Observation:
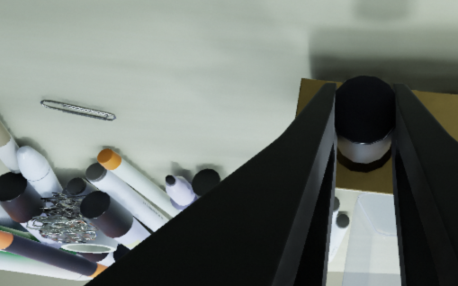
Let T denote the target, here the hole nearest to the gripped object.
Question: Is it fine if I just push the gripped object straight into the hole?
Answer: Yes. It's lined up and straight, so slide it straight in.
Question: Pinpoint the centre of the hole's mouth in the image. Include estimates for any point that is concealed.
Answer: (362,136)
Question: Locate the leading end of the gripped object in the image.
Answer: (363,133)
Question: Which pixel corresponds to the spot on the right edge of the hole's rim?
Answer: (397,136)
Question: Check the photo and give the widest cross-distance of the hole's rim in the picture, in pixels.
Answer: 71 px
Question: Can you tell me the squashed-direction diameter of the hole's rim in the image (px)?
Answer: 68 px
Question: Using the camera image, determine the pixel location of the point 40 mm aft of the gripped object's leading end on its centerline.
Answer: (364,111)
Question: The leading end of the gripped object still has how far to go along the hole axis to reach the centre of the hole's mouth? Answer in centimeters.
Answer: Hard to tell when looking along the axis: about 0.60 to 2.30 cm. A side view would help.
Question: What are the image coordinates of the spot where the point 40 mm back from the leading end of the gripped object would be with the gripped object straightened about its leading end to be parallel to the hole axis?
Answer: (363,112)
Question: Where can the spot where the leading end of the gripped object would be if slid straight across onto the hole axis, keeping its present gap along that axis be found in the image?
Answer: (362,133)
